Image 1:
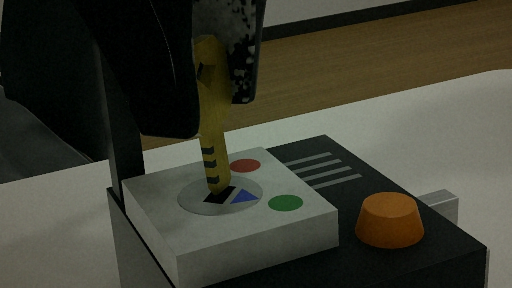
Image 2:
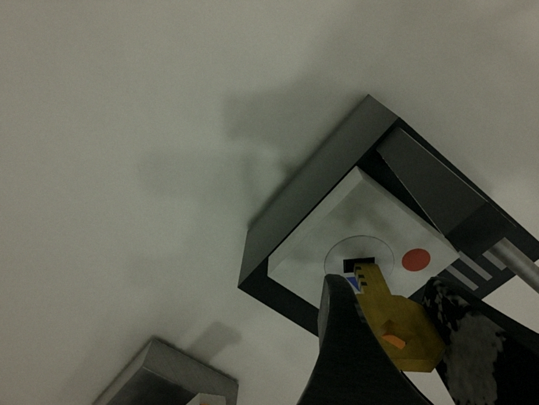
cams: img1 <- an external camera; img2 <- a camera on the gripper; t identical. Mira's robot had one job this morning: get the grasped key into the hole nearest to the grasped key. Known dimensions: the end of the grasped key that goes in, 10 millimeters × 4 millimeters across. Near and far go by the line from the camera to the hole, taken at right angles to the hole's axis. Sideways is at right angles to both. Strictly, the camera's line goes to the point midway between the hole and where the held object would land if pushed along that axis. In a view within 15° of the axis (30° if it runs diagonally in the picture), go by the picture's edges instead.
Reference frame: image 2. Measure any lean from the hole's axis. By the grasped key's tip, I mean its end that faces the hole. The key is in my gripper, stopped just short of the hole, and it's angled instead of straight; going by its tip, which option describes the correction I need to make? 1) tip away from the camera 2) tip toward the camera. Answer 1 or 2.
2
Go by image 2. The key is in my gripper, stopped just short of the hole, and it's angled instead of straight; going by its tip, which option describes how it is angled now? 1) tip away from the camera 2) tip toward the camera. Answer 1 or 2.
1
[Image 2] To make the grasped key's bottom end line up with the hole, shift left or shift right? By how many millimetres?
Left, 2.2 mm
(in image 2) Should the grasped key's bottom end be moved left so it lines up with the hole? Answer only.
Yes
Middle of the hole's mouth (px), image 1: [219, 194]
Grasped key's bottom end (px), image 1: [221, 190]
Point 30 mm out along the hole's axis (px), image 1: [213, 114]
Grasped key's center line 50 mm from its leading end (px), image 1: [196, 53]
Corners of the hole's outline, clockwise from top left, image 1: [218, 185], [234, 187], [221, 203], [205, 201]
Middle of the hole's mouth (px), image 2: [358, 265]
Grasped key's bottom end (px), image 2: [364, 264]
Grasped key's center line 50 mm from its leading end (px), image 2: [399, 354]
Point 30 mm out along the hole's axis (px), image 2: [375, 316]
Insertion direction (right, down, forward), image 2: [0.04, -0.45, 0.89]
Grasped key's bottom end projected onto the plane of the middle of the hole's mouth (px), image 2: [364, 264]
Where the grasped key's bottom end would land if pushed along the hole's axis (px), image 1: [221, 191]
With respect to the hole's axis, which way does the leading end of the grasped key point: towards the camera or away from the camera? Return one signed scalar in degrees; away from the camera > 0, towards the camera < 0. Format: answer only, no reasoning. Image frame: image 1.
-2
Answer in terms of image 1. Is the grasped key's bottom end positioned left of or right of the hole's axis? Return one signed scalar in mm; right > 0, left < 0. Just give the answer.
0.6
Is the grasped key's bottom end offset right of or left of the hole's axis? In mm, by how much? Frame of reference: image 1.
Right, 0.6 mm
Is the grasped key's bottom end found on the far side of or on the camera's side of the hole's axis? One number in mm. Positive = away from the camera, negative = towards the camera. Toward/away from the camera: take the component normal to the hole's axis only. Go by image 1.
2.2
